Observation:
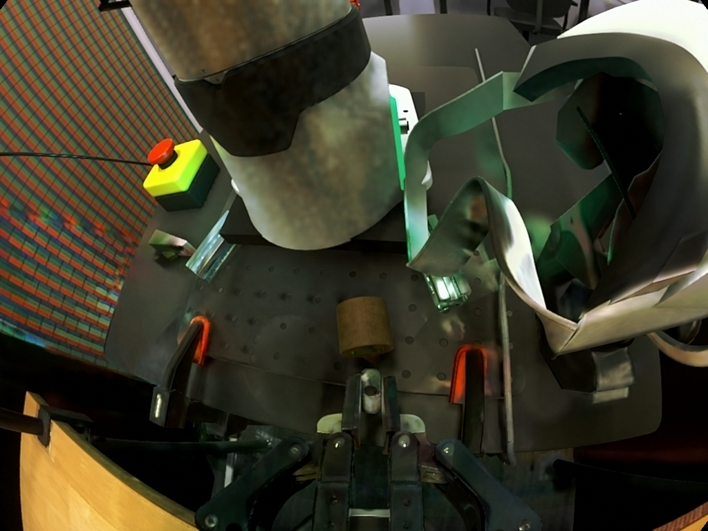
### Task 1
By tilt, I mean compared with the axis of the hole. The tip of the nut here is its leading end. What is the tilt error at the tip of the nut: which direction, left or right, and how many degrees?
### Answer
Right, 6°
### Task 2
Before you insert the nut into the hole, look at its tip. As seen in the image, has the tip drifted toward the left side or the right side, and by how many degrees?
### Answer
The right side, 6 degrees
